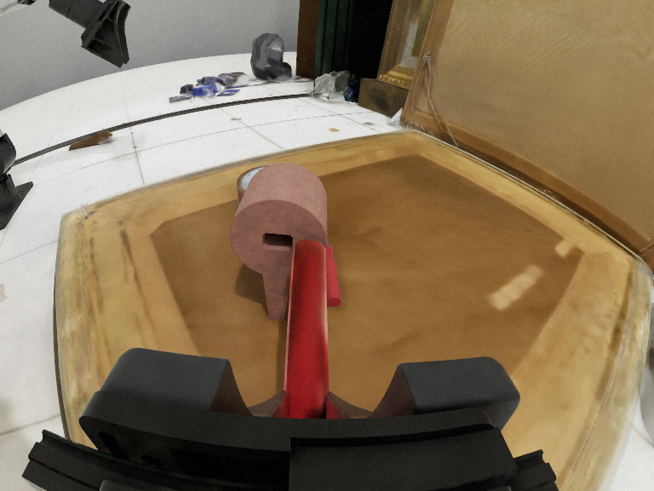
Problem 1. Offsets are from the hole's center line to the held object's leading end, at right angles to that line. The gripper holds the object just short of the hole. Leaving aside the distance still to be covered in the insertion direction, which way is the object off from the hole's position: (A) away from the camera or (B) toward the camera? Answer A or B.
B

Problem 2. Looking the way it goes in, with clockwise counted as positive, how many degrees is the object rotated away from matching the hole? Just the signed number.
+7

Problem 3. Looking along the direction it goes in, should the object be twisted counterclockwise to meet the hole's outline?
Yes.

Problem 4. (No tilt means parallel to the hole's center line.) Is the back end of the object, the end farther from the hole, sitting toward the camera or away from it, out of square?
Away from it

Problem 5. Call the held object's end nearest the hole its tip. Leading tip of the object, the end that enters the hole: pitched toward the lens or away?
Toward the lens

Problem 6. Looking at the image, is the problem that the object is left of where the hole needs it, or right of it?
It's right of it.

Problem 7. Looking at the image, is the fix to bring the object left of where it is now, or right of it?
The fix is to bring it left.

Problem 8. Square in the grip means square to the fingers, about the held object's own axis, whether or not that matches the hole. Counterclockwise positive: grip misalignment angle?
-10°

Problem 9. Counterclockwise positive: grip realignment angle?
+10°
